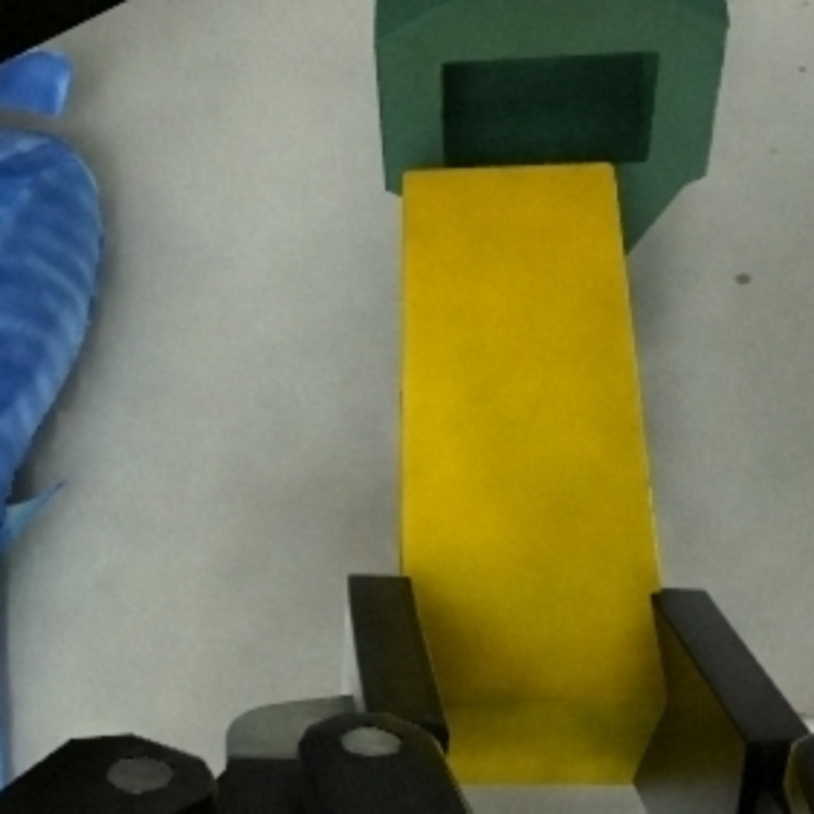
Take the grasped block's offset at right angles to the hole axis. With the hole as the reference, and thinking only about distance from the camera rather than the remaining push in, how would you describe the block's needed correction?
Closer to the camera
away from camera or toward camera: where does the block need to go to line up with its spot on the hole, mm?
toward camera, 6.9 mm
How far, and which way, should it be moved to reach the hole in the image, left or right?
6.2 mm right
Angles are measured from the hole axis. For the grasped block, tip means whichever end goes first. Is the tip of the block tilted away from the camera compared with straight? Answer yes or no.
yes
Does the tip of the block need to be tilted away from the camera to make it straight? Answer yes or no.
no
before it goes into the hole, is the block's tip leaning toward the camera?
no
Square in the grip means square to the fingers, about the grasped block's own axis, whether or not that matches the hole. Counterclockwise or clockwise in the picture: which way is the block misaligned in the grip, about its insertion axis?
counterclockwise
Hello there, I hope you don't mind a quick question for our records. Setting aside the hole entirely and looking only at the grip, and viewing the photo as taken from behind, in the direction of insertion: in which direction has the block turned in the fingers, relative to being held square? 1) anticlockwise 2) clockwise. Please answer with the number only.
1
